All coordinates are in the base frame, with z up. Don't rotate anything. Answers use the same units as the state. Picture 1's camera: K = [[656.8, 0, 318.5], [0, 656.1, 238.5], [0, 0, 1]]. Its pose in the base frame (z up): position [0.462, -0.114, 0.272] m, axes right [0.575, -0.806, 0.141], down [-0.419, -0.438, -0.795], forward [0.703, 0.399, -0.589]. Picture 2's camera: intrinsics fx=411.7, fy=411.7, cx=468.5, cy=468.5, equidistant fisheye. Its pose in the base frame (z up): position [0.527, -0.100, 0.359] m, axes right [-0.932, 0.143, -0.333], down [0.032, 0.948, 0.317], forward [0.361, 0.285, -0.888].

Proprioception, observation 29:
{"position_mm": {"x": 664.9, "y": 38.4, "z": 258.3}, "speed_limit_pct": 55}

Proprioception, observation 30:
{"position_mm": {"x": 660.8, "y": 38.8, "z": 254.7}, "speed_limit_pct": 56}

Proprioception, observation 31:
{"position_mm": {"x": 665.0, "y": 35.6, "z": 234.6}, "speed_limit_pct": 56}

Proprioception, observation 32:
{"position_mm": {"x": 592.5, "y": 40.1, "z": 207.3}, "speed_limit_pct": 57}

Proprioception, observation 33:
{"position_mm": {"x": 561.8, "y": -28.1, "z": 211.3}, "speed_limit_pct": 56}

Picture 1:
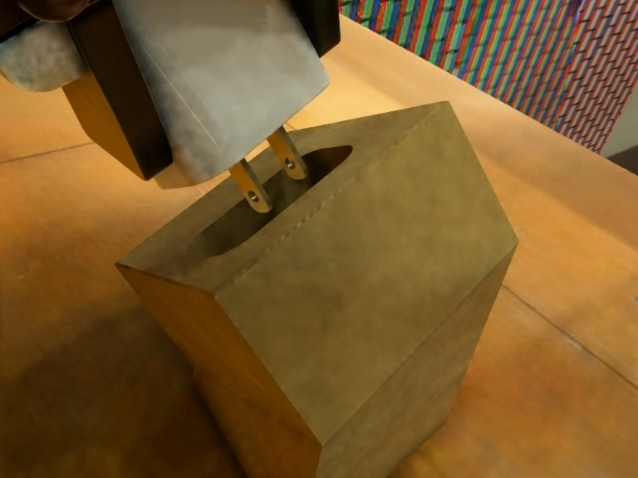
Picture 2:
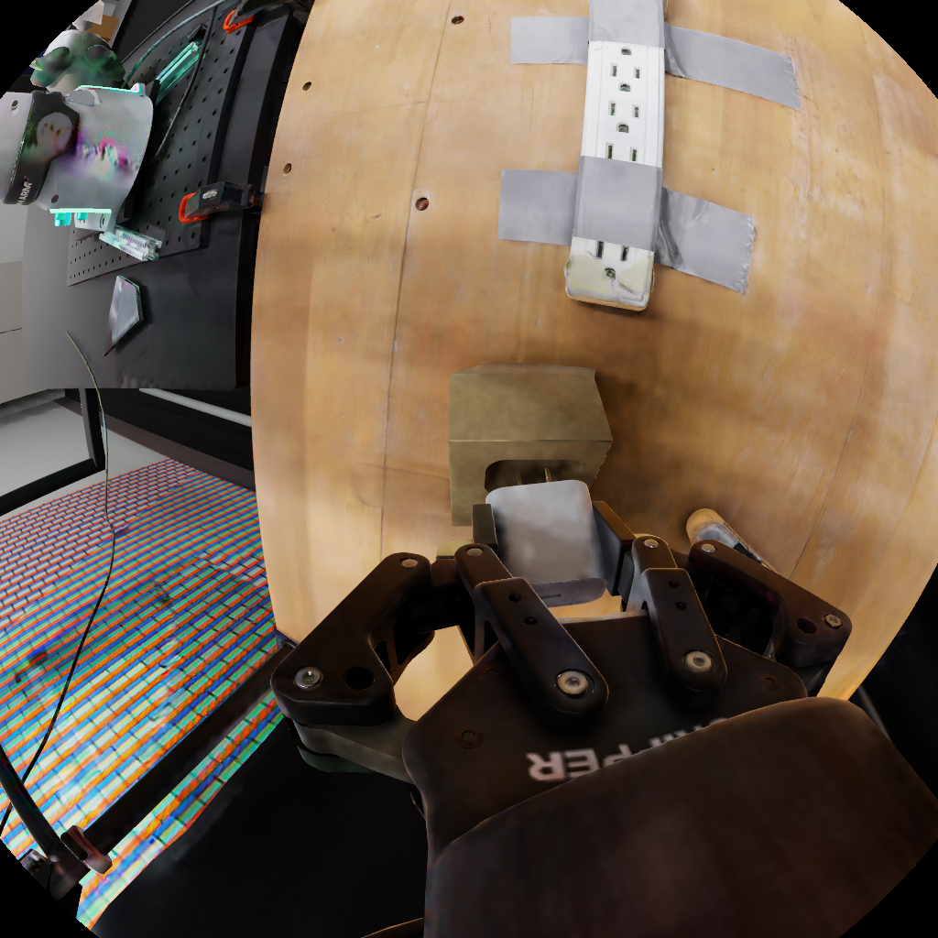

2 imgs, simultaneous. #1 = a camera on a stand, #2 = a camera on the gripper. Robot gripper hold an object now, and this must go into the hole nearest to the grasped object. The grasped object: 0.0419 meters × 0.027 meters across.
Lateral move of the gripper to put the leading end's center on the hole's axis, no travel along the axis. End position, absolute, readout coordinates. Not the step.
{"x": 562.8, "y": -23.2, "z": 207.6}

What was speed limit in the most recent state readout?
56%

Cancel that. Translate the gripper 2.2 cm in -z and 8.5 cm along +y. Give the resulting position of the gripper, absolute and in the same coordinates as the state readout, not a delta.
{"x": 561.8, "y": 56.9, "z": 189.3}

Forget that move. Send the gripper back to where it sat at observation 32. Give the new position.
{"x": 592.5, "y": 40.1, "z": 207.3}
